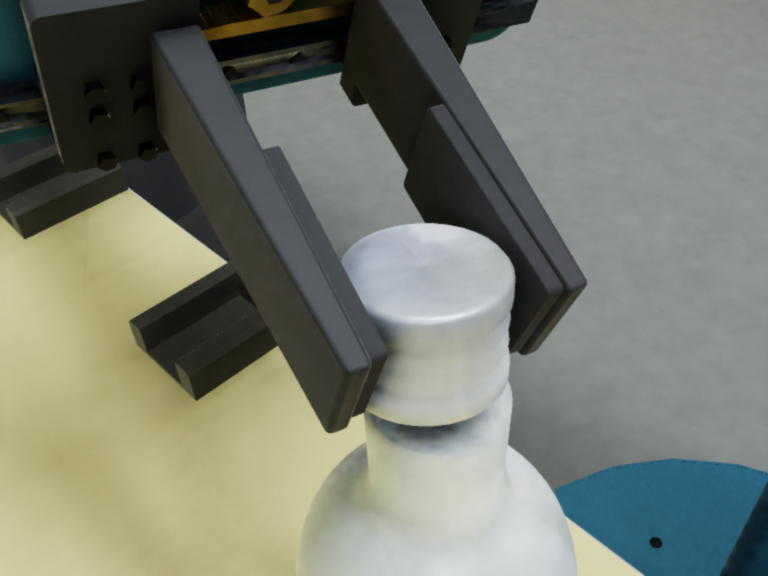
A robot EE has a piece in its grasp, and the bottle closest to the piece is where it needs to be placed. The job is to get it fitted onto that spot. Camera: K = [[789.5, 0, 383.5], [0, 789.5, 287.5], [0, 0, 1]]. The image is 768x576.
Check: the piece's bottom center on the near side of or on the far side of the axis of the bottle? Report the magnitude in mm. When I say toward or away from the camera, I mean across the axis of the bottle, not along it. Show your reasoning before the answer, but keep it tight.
Bottom at (425, 372), bottle at (437, 395)
Gap along the axis ≈ 6.6 mm
Pushed straight on, it lands at (425, 396)
Its miss has a component of 1.9 px to the near side
Scale that way ≈ 4.3 px/mm
Offset = 1.9 / 4.3 = 0.4 mm
So: Near side, 0.4 mm
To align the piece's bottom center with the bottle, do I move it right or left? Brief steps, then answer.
Bottom at (425, 372), bottle at (437, 395)
Gap along the axis ≈ 6.6 mm
Pushed straight on, it lands at (425, 396)
Its miss has a component of 11.8 px left
Scale that way ≈ 5.53 px/mm
Offset = 11.8 / 5.53 = 2.1 mm
So: Right
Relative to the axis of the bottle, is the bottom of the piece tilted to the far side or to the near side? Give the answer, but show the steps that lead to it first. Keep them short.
If it were straight, the piece would be seen about 41° from end-on
It's seen about 50° from end-on
Its upper end leans 50 - 41 = 9° to the far side, so its bottom points to the near side
So: Near side
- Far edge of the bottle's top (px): (436, 340)
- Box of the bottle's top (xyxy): [362, 341, 512, 457]
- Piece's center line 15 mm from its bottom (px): (424, 302)
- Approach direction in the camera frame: [0.04, 0.74, 0.68]
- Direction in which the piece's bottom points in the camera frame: [0.04, 0.83, 0.56]
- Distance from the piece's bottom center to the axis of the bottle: 2.2 mm
